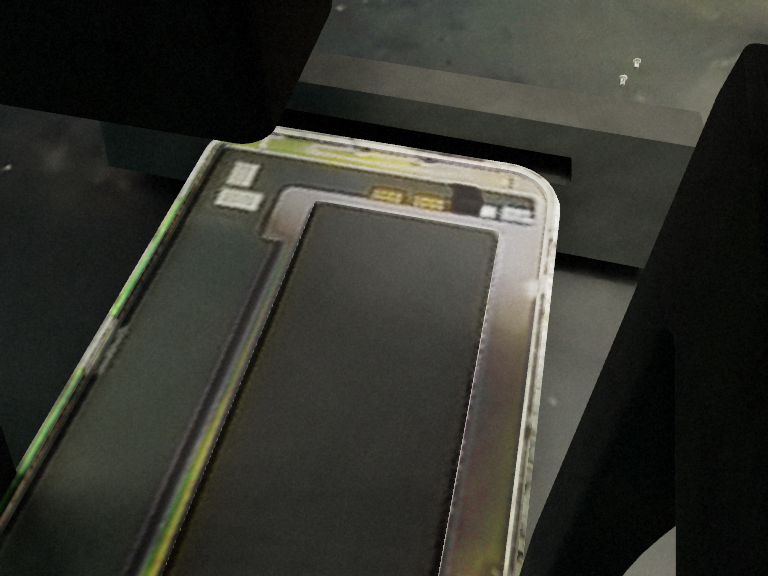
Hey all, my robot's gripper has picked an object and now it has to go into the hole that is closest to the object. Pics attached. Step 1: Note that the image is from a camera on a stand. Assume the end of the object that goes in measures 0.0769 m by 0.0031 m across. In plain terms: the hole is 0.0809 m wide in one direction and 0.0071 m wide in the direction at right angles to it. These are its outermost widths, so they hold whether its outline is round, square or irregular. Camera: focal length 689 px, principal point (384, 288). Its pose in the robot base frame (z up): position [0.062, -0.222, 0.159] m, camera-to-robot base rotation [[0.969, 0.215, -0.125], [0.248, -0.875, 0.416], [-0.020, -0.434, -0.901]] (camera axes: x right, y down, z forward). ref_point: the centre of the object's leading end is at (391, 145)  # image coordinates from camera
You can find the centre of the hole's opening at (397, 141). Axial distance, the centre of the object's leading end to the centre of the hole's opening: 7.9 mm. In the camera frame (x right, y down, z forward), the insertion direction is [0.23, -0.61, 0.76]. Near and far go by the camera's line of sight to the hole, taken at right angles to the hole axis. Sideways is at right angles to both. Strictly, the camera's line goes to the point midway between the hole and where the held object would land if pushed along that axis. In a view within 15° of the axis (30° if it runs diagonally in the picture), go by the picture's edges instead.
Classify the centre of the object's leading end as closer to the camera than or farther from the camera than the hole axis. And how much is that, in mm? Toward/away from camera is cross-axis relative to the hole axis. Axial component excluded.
Closer, 2.9 mm
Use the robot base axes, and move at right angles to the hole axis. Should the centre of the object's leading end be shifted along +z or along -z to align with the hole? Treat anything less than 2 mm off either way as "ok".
-z
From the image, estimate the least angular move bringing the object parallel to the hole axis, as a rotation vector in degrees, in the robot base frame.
[-13, 0, 0]
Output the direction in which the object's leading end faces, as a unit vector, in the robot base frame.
[0.00, 0.98, -0.22]
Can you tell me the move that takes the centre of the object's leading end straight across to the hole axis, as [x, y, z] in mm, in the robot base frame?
[0.0, -1.3, -2.7]
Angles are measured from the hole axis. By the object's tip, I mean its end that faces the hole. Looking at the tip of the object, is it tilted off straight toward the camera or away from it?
Toward
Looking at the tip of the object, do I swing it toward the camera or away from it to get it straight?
Away
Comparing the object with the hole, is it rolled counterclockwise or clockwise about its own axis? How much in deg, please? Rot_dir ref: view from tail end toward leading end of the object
Counterclockwise, 1°
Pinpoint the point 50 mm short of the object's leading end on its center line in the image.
(323, 325)
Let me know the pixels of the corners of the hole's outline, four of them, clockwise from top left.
(233, 99), (576, 158), (569, 186), (235, 126)
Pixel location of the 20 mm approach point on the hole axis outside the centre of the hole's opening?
(376, 184)
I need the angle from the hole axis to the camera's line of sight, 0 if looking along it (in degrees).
29°
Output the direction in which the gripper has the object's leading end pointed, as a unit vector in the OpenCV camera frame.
[0.24, -0.76, 0.60]
